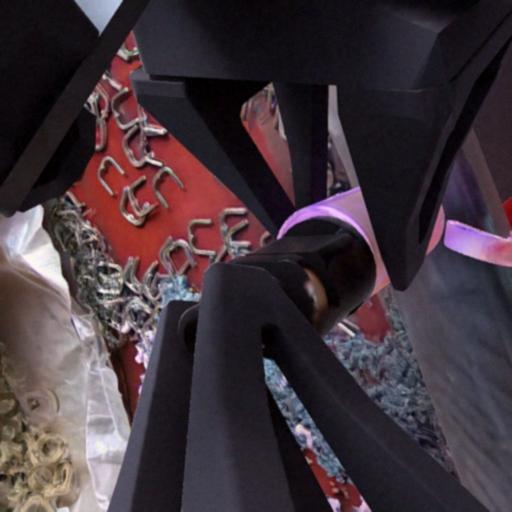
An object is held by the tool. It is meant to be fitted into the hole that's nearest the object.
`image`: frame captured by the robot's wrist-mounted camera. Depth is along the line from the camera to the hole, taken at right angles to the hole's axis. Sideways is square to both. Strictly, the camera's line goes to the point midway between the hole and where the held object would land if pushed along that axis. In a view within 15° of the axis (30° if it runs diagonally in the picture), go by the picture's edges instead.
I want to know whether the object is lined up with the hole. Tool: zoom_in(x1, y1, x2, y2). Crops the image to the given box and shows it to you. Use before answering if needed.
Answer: zoom_in(220, 140, 440, 360)
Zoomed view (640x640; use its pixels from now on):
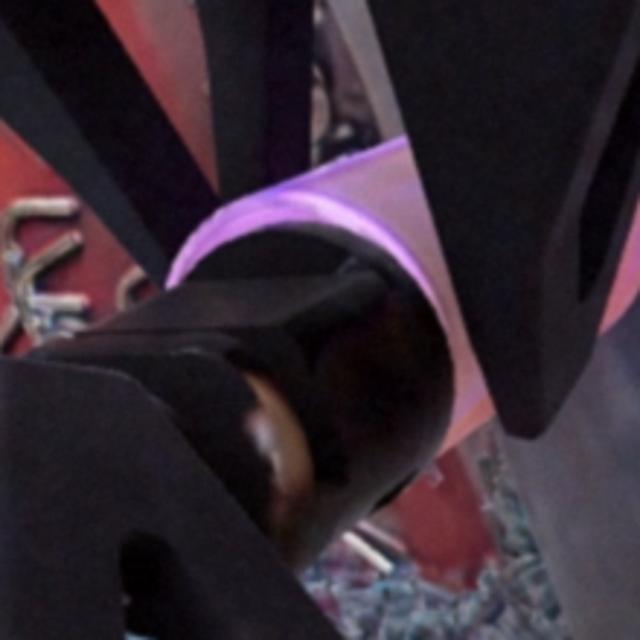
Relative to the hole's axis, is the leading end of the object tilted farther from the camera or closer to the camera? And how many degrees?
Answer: Farther, 0.8 degrees
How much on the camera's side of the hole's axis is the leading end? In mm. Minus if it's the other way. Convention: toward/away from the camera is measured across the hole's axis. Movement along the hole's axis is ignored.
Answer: +4
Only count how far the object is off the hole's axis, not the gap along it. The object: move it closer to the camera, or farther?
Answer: Farther
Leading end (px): (317, 364)
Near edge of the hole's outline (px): (408, 291)
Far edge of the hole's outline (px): (191, 413)
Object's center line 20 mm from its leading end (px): (205, 434)
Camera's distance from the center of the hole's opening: 15.9 cm
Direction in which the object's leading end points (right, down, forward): [0.56, -0.27, 0.79]
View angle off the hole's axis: 33.6 degrees
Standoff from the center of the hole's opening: 4 mm
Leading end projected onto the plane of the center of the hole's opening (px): (336, 353)
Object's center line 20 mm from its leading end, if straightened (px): (200, 431)
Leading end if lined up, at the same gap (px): (274, 366)
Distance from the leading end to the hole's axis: 5 mm
